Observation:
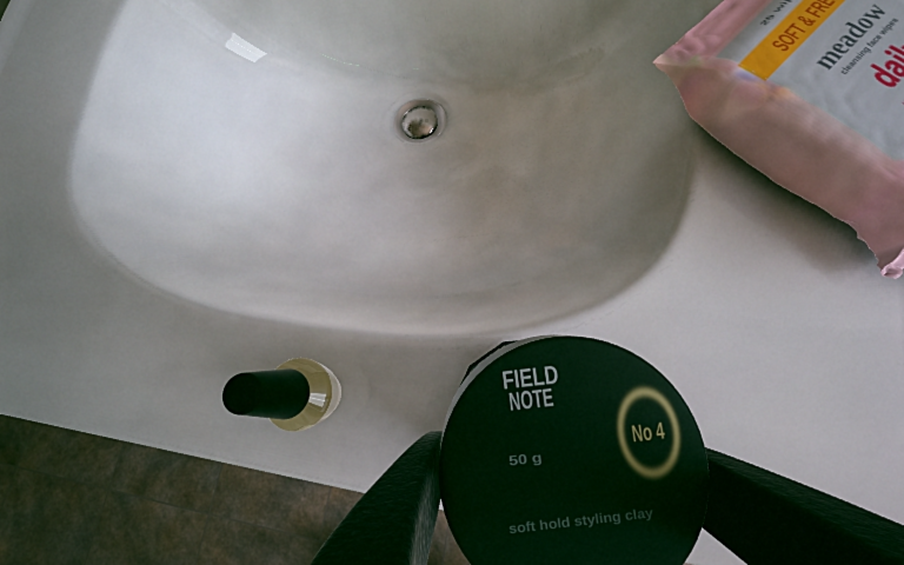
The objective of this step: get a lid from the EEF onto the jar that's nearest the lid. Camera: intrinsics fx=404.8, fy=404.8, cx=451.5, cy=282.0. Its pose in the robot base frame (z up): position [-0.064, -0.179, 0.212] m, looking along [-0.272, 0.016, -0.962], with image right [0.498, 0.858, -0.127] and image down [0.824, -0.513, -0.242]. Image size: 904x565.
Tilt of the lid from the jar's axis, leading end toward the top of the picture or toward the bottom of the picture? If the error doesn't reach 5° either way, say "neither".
up
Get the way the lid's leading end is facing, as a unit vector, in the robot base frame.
[-0.18, -0.04, -0.98]
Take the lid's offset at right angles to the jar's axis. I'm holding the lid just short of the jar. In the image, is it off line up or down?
down
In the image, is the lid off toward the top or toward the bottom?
Bottom
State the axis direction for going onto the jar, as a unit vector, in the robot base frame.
[0.00, 0.00, -1.00]
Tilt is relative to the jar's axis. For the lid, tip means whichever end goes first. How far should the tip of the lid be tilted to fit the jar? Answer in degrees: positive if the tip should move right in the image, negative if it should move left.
+7°
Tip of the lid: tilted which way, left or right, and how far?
7° to the left
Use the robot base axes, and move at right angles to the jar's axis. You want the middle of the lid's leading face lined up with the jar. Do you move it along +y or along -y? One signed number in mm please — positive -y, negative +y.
1.1
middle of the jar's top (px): (533, 421)
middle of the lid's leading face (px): (556, 451)
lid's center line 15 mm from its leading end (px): (569, 467)
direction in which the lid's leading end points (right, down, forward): [0.00, 0.11, 0.99]
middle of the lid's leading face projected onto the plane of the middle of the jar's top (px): (546, 438)
